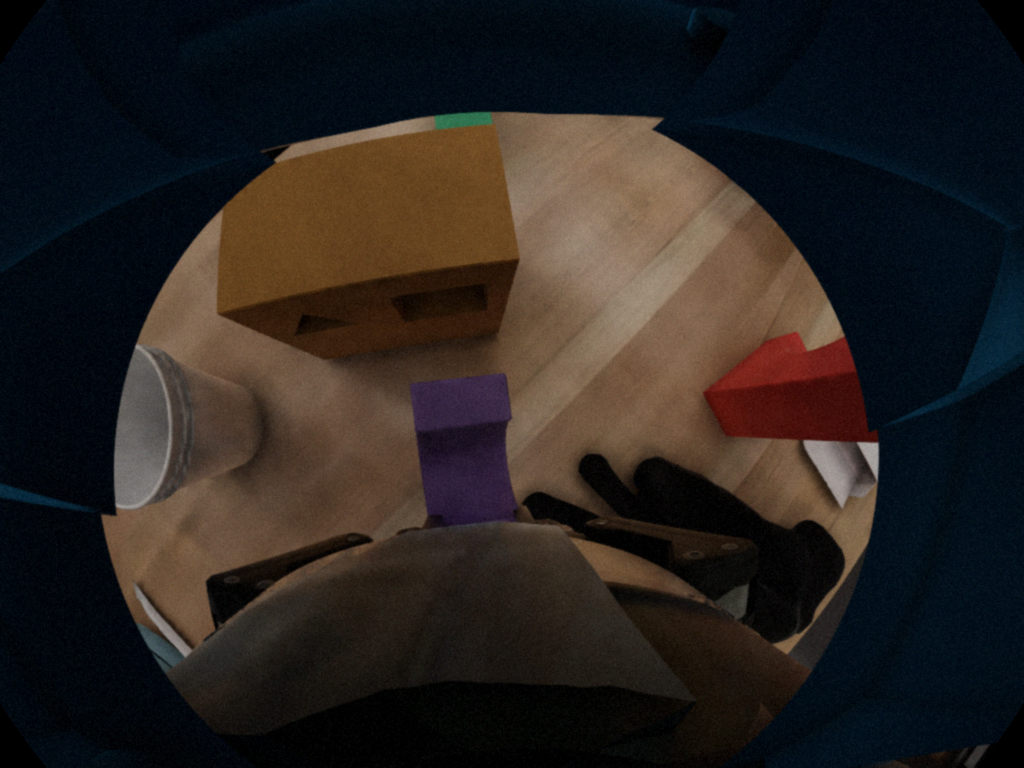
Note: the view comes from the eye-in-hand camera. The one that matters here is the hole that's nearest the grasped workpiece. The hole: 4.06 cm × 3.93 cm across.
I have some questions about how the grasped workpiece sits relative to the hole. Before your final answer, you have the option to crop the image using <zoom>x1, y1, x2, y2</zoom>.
<zoom>290, 210, 660, 580</zoom>
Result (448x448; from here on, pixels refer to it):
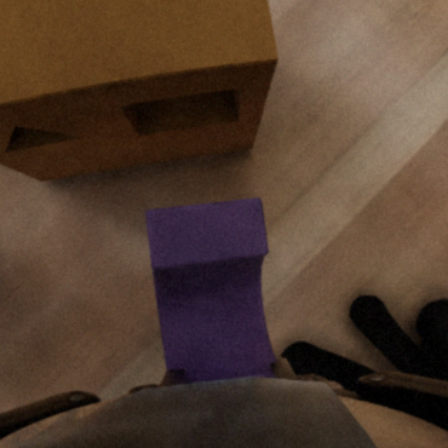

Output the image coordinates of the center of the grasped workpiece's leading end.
(198, 209)

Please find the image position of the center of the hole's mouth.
(184, 114)

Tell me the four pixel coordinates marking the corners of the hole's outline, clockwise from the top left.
(118, 106), (242, 88), (238, 121), (139, 135)

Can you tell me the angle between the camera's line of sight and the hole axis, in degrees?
74°

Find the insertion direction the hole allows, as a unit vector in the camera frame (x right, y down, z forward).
[-0.15, -0.99, 0.07]

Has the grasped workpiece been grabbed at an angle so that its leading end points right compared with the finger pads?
No

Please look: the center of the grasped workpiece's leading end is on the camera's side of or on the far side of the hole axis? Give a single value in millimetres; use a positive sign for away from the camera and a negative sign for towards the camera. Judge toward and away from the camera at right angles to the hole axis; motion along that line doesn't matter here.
+6

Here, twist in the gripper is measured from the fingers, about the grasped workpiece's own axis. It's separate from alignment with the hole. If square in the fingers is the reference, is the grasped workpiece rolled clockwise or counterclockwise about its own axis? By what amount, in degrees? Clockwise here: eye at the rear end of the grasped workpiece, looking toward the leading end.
Clockwise, 8°

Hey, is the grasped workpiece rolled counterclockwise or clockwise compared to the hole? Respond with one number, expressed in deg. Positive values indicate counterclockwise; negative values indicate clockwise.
-8

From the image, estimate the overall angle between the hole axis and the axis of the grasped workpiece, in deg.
1°
